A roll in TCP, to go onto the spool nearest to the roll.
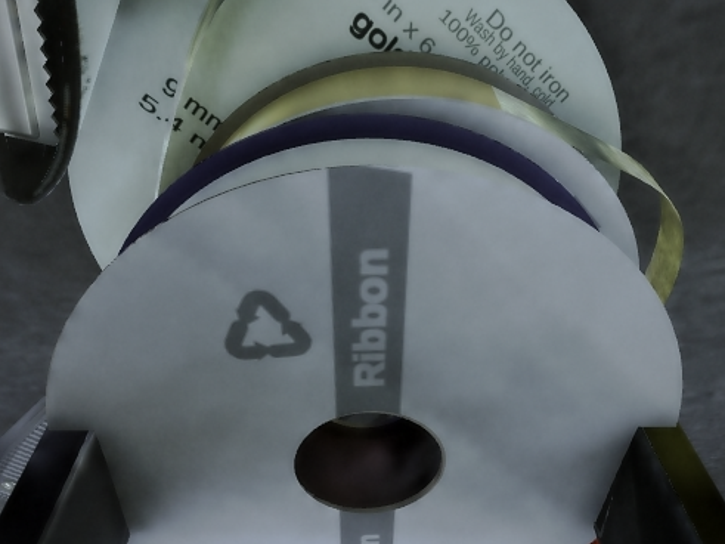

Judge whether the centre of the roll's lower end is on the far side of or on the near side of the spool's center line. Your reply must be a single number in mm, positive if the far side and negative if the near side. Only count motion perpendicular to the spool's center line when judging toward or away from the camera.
+0.1
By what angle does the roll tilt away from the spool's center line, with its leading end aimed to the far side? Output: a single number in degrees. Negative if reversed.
+9
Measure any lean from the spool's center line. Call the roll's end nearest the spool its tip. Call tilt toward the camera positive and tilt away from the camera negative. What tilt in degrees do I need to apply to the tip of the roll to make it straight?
+9°
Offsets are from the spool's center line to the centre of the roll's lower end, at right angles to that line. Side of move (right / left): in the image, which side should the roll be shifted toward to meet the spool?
Right
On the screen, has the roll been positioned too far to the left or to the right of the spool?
It has been positioned too far to the left.
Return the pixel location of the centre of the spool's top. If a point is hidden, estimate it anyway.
[393, 338]
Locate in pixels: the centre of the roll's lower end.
[365, 377]
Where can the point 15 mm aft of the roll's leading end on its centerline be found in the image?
[368, 443]
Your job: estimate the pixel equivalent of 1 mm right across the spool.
5.6
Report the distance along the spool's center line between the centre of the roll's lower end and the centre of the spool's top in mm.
8.9 mm
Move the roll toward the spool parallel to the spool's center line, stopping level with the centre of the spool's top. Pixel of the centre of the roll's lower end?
[364, 339]
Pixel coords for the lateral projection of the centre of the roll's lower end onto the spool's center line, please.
[396, 375]
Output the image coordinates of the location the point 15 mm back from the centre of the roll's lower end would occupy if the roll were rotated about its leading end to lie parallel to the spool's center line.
[366, 454]
